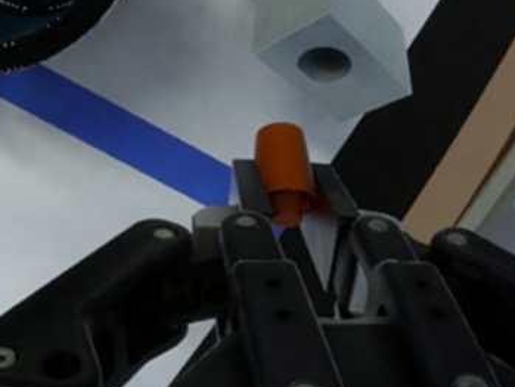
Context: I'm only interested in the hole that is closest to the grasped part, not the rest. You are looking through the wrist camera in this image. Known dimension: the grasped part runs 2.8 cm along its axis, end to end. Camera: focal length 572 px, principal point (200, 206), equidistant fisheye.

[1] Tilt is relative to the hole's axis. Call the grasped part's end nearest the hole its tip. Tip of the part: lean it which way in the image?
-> Right
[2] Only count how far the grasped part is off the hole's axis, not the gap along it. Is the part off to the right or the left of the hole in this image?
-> The left
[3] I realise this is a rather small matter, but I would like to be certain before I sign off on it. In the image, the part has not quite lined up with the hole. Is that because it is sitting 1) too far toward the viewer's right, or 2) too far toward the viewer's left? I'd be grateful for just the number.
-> 2
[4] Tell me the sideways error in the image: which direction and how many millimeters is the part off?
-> Left, 14.1 mm
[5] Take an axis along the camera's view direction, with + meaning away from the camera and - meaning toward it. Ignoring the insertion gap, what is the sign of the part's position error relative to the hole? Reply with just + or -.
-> -
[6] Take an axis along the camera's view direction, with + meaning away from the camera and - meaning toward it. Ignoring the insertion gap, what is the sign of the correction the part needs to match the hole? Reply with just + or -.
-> +
